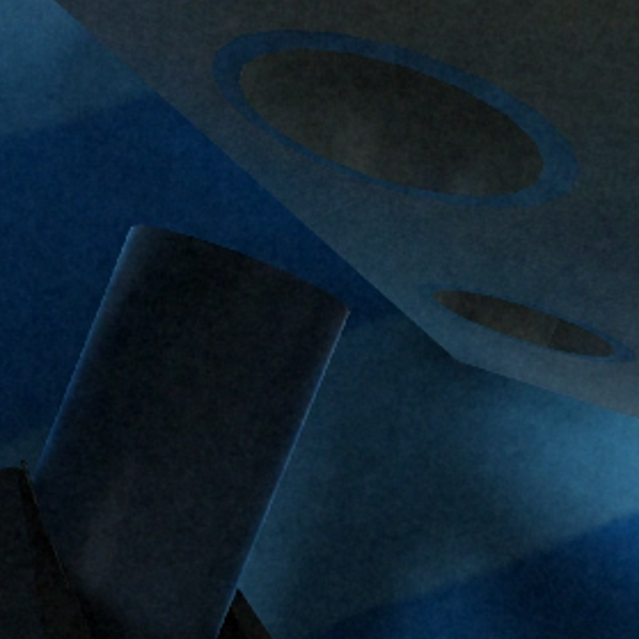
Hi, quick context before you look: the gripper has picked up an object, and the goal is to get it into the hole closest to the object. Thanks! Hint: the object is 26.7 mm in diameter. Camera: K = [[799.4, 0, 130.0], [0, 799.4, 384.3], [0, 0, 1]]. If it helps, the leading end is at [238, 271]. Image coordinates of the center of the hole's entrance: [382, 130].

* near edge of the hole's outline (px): [418, 70]
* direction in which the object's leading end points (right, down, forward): [0.37, -0.93, -0.04]
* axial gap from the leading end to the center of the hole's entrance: 15.4 mm
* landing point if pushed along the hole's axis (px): [289, 147]
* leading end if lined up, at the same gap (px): [319, 280]
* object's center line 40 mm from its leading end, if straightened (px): [108, 585]
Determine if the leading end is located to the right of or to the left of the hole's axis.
left
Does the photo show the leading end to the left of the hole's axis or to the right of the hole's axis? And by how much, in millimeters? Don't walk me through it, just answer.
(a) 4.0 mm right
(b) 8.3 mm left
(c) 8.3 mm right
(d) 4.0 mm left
b
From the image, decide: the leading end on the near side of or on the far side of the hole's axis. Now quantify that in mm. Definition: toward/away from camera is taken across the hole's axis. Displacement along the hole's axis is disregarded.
far side, 15.1 mm
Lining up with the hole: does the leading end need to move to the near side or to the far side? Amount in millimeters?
near side, 15.1 mm
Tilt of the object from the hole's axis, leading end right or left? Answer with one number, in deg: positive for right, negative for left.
-1
